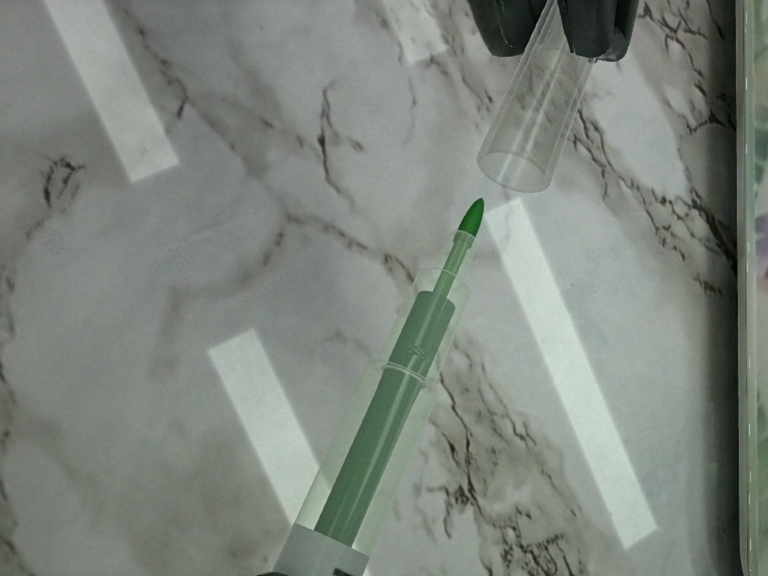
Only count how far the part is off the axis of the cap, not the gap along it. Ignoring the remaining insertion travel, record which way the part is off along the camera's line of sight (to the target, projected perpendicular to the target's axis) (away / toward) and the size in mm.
Away, 2.0 mm
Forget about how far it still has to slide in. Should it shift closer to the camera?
Yes
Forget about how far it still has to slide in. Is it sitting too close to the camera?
No
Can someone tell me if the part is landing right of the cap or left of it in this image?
It's landing left of it.
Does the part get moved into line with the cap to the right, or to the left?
right
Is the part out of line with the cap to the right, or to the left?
left
